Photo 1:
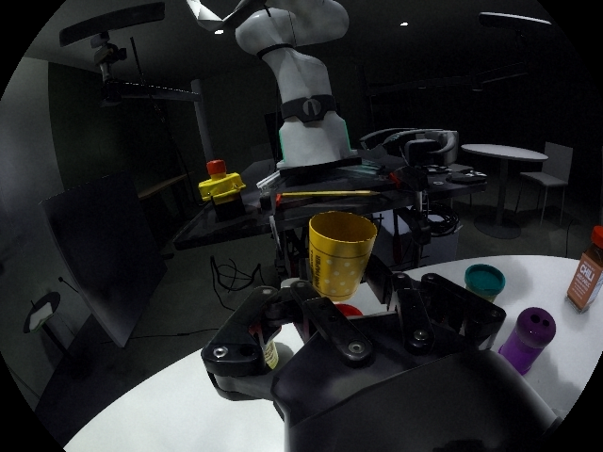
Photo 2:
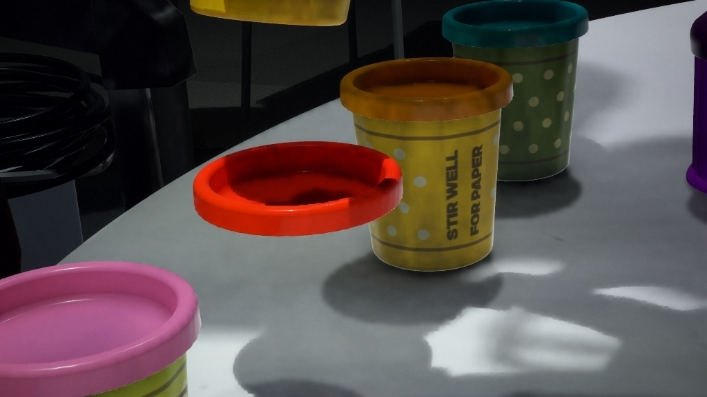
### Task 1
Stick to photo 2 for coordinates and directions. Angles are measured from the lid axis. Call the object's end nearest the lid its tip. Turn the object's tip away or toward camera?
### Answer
away
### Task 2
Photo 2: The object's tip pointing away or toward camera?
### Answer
toward
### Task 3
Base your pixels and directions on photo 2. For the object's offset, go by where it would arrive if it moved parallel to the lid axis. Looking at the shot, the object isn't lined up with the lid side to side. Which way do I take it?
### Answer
Right
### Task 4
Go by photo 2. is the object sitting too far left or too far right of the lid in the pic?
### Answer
too far left
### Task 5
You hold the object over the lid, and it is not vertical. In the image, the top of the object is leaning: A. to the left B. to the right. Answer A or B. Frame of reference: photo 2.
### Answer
B
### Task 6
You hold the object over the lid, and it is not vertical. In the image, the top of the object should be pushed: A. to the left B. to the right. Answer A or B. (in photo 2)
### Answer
A
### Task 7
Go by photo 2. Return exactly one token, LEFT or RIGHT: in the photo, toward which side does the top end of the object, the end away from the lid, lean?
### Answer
RIGHT
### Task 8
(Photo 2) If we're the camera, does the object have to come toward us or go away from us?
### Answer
toward us
